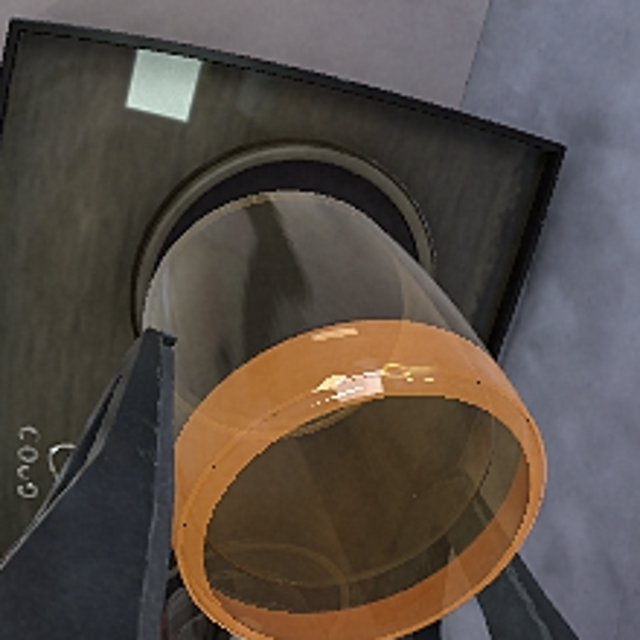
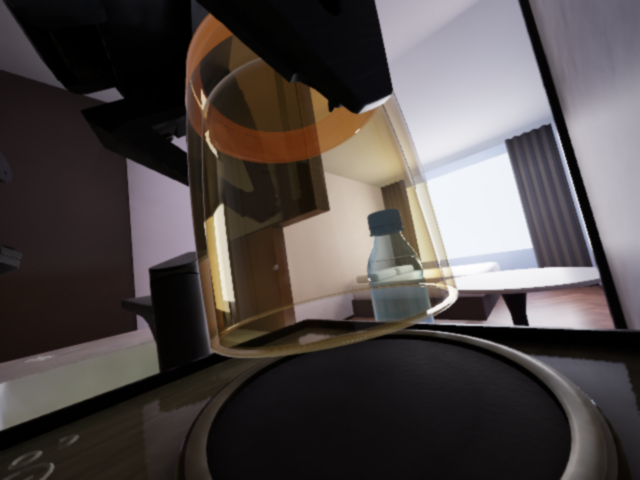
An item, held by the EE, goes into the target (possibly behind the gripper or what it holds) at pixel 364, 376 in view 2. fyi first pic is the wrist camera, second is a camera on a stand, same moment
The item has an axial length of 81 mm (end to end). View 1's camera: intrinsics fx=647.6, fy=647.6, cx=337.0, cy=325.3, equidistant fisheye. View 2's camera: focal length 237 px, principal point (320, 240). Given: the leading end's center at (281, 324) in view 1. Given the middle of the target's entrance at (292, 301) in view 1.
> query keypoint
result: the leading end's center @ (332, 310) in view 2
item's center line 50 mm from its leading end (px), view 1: (328, 433)
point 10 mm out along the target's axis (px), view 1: (301, 314)
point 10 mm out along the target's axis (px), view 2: (358, 341)
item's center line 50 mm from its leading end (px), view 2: (301, 164)
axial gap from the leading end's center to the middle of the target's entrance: 18.6 mm
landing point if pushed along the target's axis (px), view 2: (342, 372)
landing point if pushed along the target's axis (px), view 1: (266, 297)
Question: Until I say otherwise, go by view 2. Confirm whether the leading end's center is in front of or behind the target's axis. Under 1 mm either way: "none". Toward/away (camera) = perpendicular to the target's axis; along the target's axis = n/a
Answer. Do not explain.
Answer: behind
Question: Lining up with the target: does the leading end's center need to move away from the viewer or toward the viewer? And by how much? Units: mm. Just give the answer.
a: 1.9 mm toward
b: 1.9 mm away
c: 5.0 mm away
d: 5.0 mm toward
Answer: d
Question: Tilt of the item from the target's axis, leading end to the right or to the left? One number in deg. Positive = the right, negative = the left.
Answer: 3
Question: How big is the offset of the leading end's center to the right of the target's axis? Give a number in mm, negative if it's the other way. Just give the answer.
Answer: -6.2
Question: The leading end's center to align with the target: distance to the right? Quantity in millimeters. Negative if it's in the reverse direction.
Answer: 6.2
